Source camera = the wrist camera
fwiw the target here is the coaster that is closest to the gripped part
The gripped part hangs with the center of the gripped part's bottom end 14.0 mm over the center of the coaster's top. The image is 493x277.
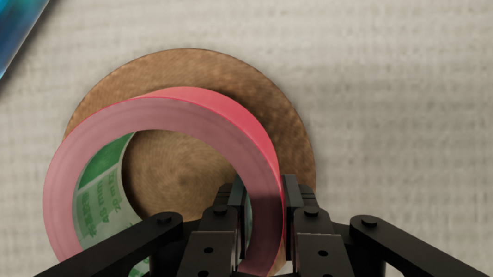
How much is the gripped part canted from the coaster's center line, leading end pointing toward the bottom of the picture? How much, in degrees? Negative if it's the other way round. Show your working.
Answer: Leading end at [188, 177]
30 mm back along its center line: [172, 201]
If it were straight, that would be at [172, 193]
The difference has a component of 8.1 px toward the bottom of the picture
At about 2.14 px/mm, that's 8.1 / 2.14 = 3.8 mm
Its back end leans asin(3.8 / 30) = 7° that way, so its leading end points toward the top of the picture
Answer: -7

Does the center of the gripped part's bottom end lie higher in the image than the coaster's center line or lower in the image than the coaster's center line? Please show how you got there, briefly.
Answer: Leading end at [188, 177], coaster at [184, 180]
Gap along the axis ≈ 14.0 mm
Pushed straight on, it lands at [193, 171]
Its miss has a component of 8.6 px toward the top of the picture
Scale that way ≈ 1.65 px/mm
Offset = 8.6 / 1.65 = 5.2 mm
Answer: higher

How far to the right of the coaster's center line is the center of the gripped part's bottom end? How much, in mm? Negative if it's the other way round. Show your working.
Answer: Leading end at [188, 177], coaster at [184, 180]
Gap along the axis ≈ 14.0 mm
Pushed straight on, it lands at [193, 171]
Its miss has a component of 8.8 px right
Scale that way ≈ 1.66 px/mm
Offset = 8.8 / 1.66 = 5.3 mm
Answer: +5.3

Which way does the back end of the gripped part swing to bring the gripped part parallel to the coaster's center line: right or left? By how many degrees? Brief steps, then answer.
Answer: Leading end at [188, 177]
30 mm back along its center line: [172, 201]
If it were straight, that would be at [172, 193]
The difference has a component of 0.7 px left
At about 2.15 px/mm, that's 0.7 / 2.15 = 0.3 mm
Its back end leans asin(0.3 / 30) = 1° that way, so its leading end points right
Answer: 1° right
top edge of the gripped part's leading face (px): [184, 86]
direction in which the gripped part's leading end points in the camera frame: [0.05, -0.16, 0.99]
